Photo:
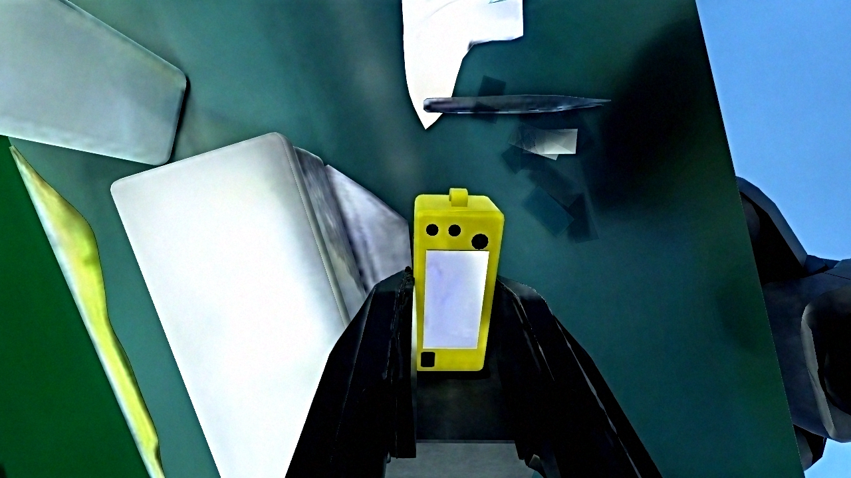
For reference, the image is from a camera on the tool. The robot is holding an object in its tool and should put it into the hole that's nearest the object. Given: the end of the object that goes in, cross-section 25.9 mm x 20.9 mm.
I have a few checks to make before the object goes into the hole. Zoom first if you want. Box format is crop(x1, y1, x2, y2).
crop(310, 110, 600, 400)
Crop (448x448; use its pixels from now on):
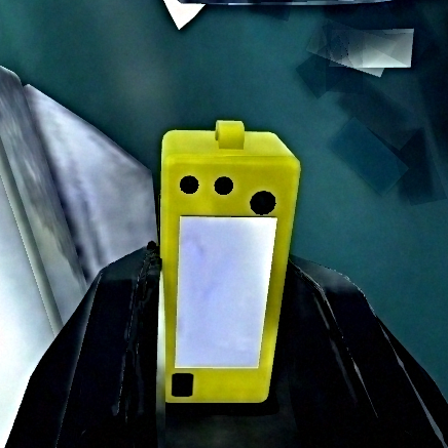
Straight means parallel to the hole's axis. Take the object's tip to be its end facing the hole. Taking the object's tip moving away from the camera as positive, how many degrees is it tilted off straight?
-5°
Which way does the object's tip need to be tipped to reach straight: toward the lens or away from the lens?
Away from the lens, by 5°.
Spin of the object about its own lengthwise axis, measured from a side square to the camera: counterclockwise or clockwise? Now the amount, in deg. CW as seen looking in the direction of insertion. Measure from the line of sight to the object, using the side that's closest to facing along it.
8° counterclockwise
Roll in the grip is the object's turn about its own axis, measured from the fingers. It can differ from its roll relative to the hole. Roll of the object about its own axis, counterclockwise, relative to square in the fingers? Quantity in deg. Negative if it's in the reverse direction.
2
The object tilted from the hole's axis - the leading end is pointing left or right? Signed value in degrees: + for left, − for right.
-1
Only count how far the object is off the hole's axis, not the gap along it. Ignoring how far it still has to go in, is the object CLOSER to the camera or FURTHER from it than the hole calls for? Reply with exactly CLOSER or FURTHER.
CLOSER
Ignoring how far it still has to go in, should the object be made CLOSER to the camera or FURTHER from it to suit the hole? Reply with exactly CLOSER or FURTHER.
FURTHER
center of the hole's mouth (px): (216, 374)
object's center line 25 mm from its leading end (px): (215, 291)
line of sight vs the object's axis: 46°
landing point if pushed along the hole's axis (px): (209, 380)
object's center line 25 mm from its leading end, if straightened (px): (216, 296)
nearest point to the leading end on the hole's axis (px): (217, 368)
